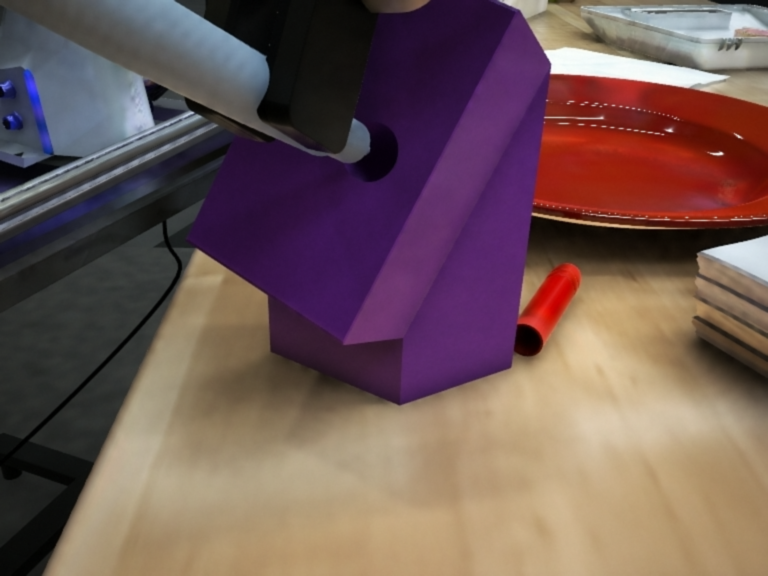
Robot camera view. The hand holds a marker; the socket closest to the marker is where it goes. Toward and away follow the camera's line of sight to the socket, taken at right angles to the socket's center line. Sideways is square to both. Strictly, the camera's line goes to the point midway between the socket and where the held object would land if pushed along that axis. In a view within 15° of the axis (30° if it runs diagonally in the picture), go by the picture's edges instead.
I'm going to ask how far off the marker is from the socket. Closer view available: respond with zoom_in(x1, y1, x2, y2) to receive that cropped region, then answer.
zoom_in(310, 110, 410, 210)
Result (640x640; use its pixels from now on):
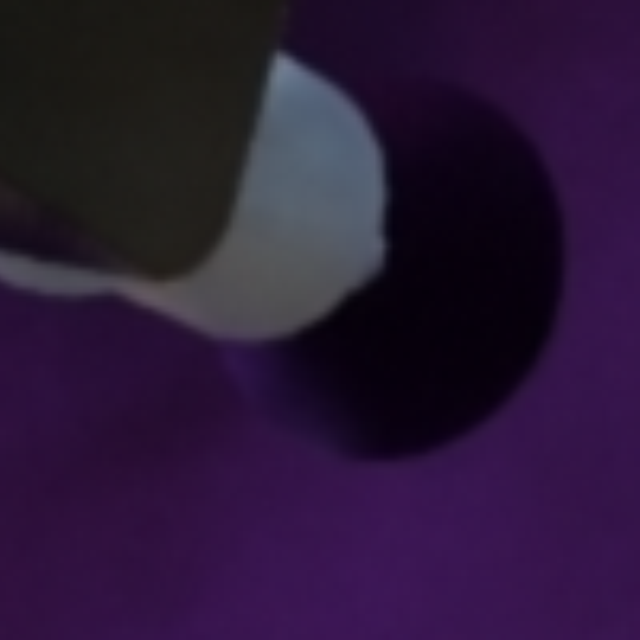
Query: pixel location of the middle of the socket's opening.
(384,268)
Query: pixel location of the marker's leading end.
(361,258)
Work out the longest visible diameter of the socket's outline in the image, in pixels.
392 px
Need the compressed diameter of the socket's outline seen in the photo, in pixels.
347 px
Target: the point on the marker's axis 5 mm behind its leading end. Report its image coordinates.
(305,228)
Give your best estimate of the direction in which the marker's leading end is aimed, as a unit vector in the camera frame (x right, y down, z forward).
[0.36, 0.03, 0.93]
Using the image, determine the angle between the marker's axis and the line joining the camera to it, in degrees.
26 deg
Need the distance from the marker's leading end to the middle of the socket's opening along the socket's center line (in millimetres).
2.3 mm
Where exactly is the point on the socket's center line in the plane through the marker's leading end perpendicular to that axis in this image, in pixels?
(359,256)
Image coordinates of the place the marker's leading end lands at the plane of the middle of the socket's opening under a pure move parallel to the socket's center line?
(386,270)
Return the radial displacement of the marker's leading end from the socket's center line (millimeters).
0.1 mm
